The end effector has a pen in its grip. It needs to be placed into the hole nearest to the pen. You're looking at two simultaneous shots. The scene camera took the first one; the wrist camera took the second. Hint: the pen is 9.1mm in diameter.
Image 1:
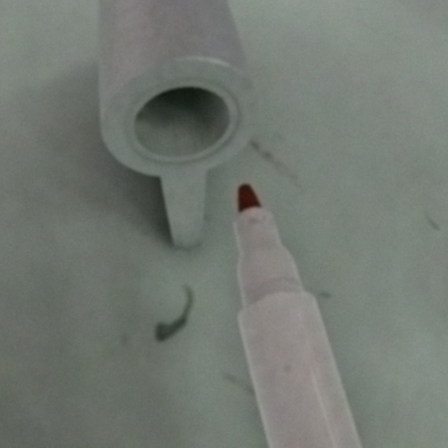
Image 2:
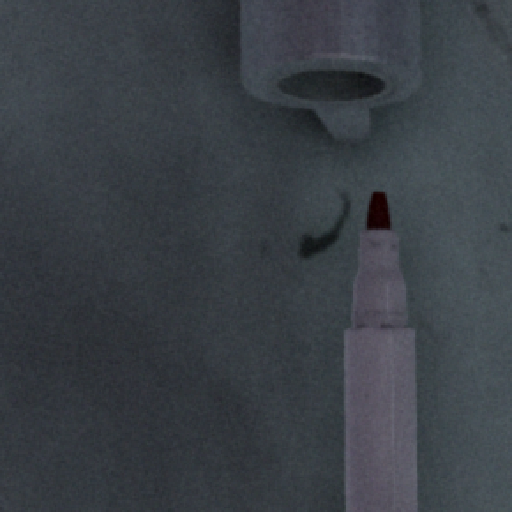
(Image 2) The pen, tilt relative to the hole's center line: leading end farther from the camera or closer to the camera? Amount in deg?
0 deg

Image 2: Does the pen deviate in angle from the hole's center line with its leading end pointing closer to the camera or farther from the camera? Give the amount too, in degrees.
0 deg

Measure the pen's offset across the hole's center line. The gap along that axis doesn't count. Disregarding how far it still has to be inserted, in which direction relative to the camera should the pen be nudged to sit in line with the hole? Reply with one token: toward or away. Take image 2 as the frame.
away

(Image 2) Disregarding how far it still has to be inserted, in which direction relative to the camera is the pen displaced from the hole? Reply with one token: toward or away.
toward
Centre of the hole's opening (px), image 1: [182, 123]
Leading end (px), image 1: [244, 186]
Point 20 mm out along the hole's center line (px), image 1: [204, 232]
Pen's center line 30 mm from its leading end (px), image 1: [303, 406]
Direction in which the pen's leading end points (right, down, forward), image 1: [-0.27, -0.84, 0.47]
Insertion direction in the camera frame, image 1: [-0.27, -0.84, 0.47]
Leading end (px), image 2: [378, 192]
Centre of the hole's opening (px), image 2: [332, 86]
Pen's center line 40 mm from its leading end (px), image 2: [381, 498]
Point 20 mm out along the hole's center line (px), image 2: [334, 232]
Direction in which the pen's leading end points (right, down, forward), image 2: [-0.01, -1.00, 0.10]
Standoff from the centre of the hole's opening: 15.1 mm
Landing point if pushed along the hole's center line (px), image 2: [376, 80]
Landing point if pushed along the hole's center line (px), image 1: [223, 109]

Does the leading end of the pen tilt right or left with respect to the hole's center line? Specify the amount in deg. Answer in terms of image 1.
Right, 1 deg

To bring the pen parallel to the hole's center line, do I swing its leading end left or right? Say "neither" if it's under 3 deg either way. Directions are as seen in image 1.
neither
